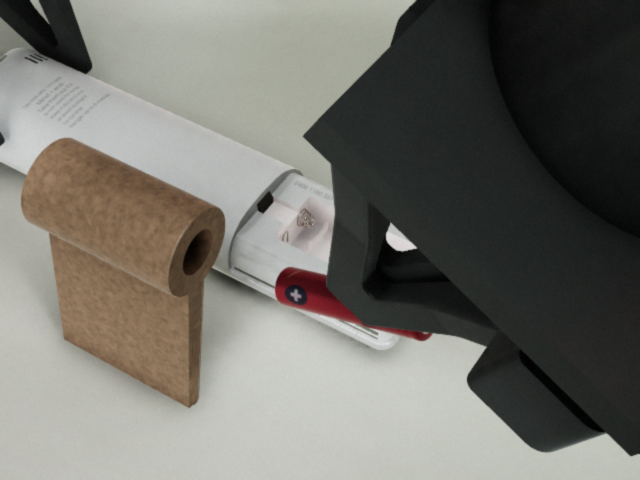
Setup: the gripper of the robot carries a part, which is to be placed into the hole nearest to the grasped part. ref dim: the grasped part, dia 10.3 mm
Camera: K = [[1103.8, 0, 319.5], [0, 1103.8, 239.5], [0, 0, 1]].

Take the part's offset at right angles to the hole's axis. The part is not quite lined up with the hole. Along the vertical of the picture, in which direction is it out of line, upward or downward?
Upward
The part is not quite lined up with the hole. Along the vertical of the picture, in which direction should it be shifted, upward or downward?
Downward
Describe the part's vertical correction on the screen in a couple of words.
Move it down
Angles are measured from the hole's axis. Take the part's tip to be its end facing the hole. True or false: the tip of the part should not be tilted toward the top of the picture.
False
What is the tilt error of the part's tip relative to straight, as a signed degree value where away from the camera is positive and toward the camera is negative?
+18.6°
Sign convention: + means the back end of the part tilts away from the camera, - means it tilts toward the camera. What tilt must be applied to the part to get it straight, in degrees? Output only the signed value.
+18.6
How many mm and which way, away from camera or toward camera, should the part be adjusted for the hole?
8.2 mm away from the camera.
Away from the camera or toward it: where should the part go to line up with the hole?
Away from it
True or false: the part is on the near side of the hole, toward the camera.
True
